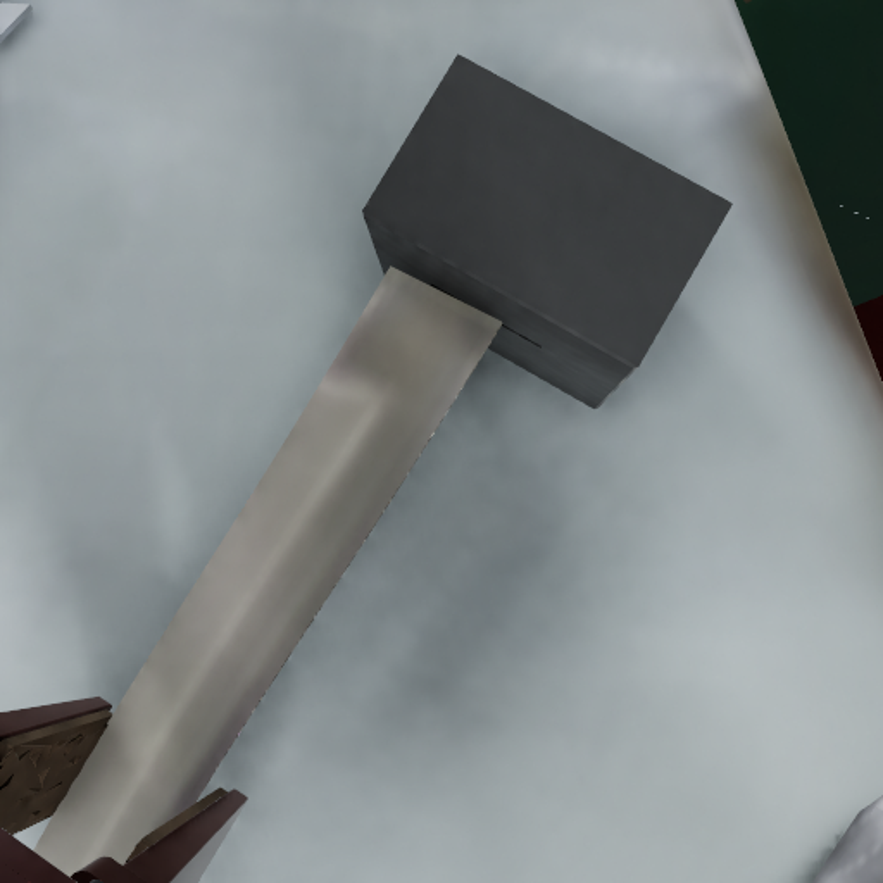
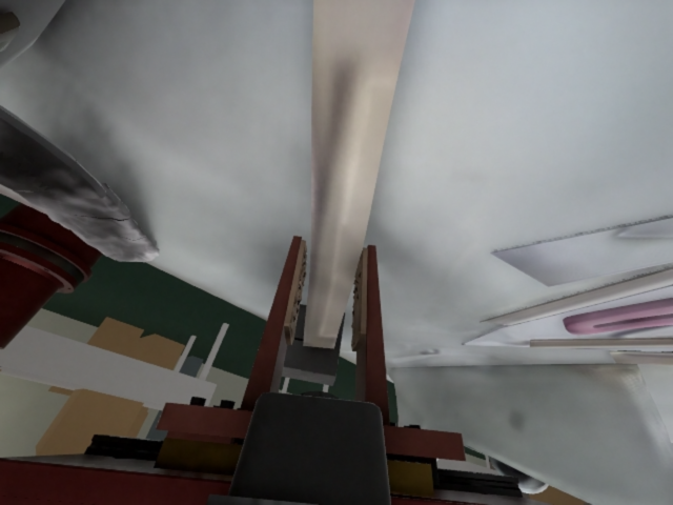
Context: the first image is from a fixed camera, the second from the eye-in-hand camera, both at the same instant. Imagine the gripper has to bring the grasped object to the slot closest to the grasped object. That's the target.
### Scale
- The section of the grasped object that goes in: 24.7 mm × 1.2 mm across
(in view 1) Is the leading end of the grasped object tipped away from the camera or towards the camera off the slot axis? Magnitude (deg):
towards, 2°
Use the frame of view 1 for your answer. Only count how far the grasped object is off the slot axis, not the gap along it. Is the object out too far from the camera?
No
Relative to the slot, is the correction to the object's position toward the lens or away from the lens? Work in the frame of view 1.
Away from the lens
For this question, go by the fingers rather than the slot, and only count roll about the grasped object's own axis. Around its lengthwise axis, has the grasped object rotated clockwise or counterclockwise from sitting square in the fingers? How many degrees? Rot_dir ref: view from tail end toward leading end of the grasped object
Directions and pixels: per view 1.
0°
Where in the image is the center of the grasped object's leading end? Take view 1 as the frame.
(447, 291)
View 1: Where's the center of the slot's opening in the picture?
(485, 315)
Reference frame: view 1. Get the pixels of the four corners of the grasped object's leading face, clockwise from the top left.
(393, 260), (502, 322), (502, 323), (394, 262)
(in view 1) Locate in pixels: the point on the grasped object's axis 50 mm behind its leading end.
(314, 512)
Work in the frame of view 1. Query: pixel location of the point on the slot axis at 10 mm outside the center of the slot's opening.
(459, 358)
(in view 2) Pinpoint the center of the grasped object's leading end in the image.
(318, 346)
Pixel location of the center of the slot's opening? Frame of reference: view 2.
(309, 341)
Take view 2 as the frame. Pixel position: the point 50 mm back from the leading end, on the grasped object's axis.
(322, 320)
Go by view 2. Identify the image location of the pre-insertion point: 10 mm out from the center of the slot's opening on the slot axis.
(309, 336)
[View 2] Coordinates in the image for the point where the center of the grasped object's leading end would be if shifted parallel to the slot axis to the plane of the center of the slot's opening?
(318, 346)
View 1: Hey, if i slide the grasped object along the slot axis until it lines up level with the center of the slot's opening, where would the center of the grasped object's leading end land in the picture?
(448, 290)
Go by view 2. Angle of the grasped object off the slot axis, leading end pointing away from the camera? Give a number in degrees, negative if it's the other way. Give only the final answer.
-2
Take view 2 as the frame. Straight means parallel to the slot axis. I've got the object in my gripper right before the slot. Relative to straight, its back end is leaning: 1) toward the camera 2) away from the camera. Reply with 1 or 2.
2
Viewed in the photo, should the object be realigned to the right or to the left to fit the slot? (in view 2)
Left
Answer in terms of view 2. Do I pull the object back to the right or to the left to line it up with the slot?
left
